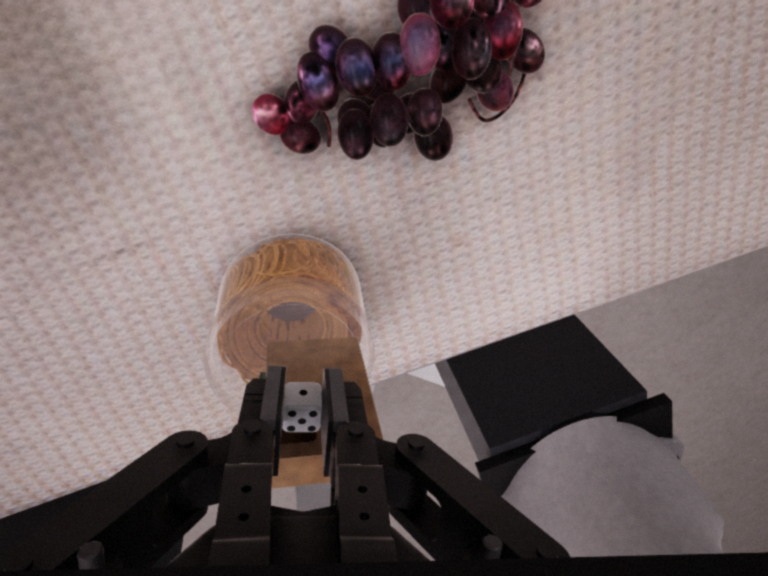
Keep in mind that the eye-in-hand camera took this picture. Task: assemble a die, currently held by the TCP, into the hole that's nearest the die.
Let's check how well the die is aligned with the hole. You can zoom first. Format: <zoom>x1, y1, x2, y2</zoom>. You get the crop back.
<zoom>240, 340, 360, 460</zoom>
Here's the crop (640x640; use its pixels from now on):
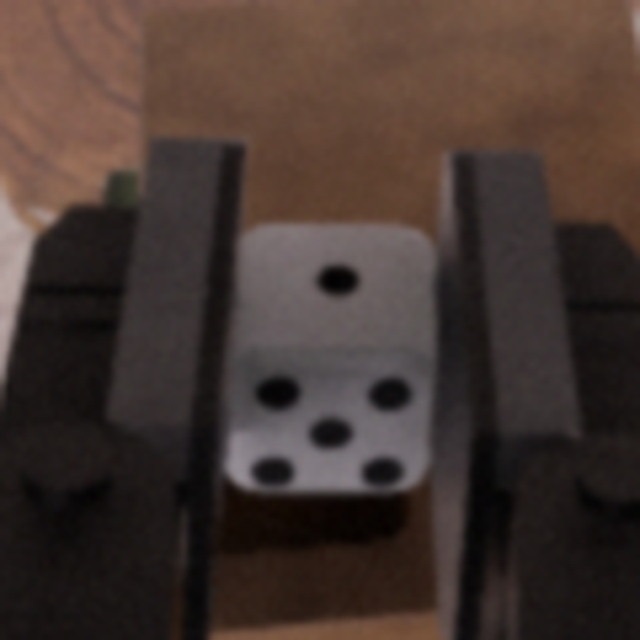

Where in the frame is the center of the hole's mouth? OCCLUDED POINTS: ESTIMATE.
(302, 472)

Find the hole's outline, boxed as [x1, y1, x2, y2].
[196, 392, 414, 557]

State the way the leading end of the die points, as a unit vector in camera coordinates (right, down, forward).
[-0.14, 0.84, 0.52]

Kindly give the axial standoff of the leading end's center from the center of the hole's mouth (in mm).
6.8 mm

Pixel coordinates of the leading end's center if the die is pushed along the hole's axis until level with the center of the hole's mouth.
(327, 499)

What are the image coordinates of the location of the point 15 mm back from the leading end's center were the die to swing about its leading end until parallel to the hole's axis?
(322, 275)

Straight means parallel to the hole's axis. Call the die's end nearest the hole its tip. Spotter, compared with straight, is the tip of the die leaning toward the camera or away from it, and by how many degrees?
Away from the camera, 4°

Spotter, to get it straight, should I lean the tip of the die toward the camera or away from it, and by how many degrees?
Toward the camera, 4°

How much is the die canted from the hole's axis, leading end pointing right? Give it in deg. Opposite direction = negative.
-4

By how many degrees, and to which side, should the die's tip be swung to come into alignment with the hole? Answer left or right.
4 degrees, right

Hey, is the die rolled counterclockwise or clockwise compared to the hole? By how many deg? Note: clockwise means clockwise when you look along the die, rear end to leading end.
Clockwise, 3°

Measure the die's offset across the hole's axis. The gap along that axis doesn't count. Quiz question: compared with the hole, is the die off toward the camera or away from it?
Toward it

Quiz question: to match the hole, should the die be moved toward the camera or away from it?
Away from it

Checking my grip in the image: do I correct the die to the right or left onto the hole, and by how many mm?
Left, 1.8 mm

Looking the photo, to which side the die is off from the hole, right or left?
Right
